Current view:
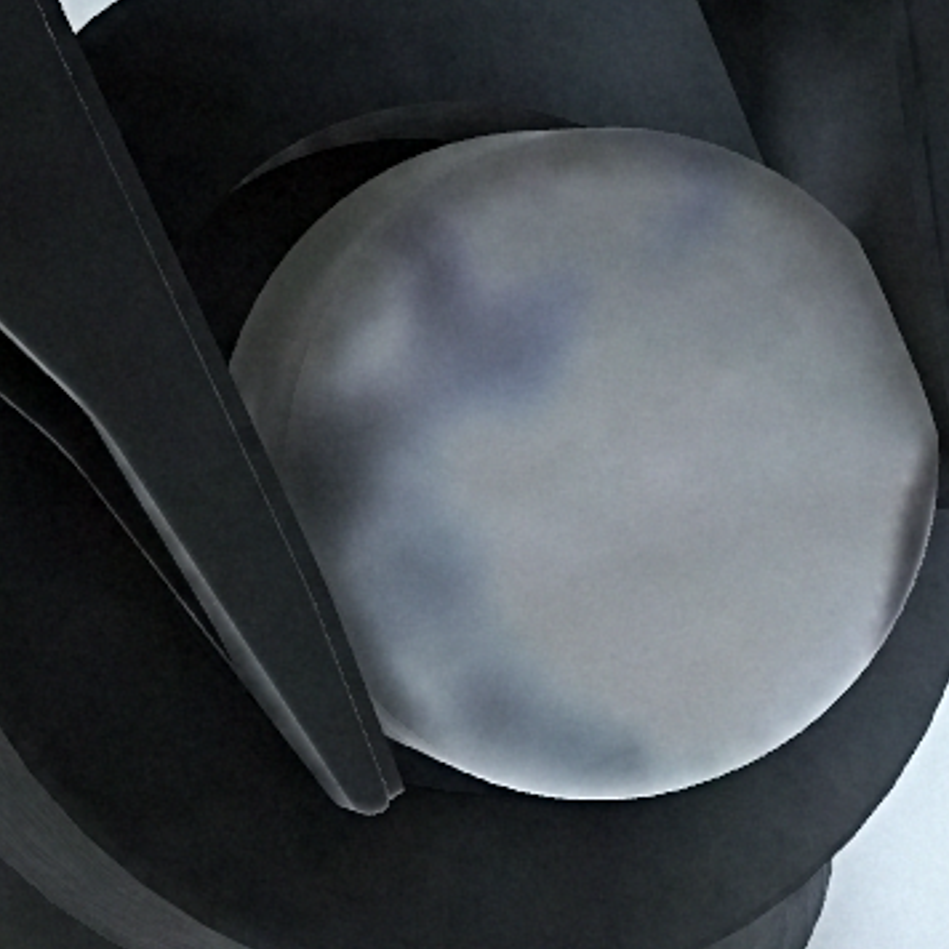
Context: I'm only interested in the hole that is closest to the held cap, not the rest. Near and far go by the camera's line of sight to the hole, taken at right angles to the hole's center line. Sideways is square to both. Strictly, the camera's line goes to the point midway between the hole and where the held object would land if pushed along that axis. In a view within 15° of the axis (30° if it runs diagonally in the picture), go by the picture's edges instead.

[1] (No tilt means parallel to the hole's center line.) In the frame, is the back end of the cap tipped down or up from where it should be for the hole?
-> down
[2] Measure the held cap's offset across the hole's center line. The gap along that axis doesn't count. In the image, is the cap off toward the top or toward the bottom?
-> Bottom
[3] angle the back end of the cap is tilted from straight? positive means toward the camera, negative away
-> +8°
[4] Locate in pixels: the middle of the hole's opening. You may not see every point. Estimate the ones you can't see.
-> [487, 443]
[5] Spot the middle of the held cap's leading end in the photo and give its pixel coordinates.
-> [542, 452]
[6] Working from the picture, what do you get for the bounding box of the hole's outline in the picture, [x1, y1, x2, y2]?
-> [128, 102, 815, 791]
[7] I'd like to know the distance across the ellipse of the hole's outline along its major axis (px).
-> 706
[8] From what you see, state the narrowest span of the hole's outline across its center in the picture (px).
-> 669
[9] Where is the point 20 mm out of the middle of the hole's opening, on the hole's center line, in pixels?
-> [588, 392]
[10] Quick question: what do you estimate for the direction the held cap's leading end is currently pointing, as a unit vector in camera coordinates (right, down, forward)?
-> [-0.44, -0.12, 0.89]
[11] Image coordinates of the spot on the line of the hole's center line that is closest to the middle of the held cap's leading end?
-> [530, 421]
